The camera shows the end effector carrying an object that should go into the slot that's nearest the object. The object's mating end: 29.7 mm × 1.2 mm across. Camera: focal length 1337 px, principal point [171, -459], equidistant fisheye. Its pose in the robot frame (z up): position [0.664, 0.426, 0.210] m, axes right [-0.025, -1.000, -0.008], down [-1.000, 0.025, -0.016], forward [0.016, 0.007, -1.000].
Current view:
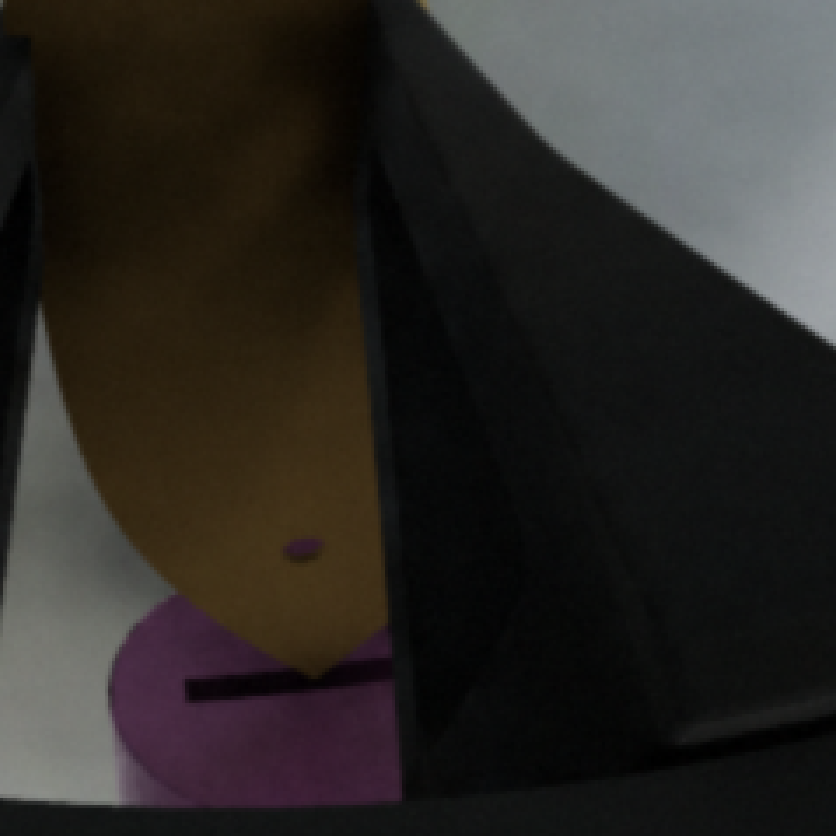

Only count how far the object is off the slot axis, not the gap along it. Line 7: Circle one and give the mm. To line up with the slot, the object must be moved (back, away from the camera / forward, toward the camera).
Back, away from the camera, 2.8 mm

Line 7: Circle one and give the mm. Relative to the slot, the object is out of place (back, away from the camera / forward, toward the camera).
Forward, toward the camera, 2.8 mm

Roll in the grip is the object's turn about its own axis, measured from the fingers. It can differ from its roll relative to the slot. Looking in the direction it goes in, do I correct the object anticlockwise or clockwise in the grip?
clockwise

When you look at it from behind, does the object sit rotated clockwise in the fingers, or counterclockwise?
counterclockwise

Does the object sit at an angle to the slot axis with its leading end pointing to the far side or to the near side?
Far side

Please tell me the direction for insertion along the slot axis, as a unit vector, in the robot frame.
[-1.00, 0.00, 0.00]

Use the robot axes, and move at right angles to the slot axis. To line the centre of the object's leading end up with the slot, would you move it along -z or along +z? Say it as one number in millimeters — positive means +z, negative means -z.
-2.7

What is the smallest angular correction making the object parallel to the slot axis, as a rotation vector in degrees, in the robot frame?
[0, 11, 1]

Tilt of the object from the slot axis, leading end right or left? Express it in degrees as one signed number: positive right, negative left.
-2

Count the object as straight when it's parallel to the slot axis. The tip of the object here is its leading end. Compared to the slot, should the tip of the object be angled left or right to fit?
Right.

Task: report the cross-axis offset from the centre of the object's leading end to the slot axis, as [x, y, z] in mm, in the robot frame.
[0.0, -0.8, -2.7]

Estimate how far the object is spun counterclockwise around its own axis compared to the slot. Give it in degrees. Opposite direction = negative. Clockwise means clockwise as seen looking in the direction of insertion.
1

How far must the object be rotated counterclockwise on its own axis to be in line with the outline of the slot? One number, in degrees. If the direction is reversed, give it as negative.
-1
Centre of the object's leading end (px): [313, 676]
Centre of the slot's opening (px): [317, 677]
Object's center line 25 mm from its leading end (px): [327, 569]
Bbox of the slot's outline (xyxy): [183, 647, 449, 702]
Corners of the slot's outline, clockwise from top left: [183, 679], [441, 647], [449, 670], [187, 702]
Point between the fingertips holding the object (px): [200, 44]
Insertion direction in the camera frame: [0.03, 1.00, -0.02]
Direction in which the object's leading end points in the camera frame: [0.00, 0.98, 0.18]
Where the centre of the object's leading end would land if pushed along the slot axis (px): [312, 692]
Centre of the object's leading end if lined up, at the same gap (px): [318, 661]
